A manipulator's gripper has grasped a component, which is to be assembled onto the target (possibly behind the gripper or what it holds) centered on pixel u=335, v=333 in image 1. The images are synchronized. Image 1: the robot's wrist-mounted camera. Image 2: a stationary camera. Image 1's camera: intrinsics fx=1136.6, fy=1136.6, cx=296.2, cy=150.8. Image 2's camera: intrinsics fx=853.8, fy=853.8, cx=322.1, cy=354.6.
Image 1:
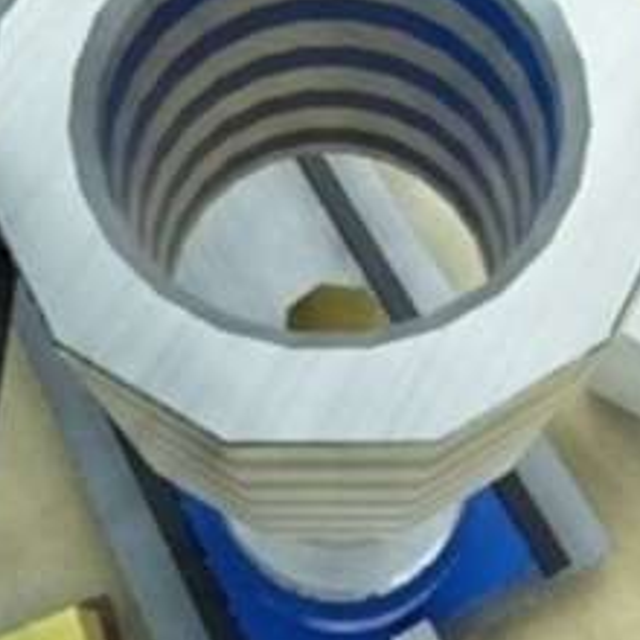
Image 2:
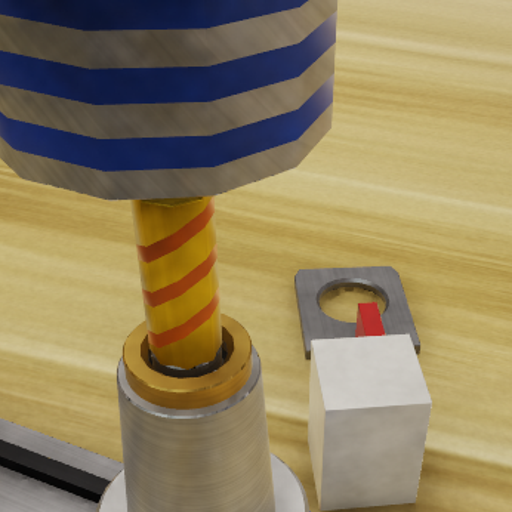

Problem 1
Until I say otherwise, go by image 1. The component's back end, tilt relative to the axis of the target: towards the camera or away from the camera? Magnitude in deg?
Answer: 1 degree away
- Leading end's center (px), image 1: (329, 301)
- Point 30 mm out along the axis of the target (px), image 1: (332, 237)
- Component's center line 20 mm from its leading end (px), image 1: (329, 228)
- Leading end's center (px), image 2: (161, 115)
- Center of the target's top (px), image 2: (171, 184)
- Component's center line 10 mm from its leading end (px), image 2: (154, 43)
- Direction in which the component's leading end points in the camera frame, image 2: [-0.04, 0.76, 0.65]
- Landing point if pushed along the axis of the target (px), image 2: (167, 184)
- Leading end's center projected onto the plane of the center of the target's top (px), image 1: (331, 331)
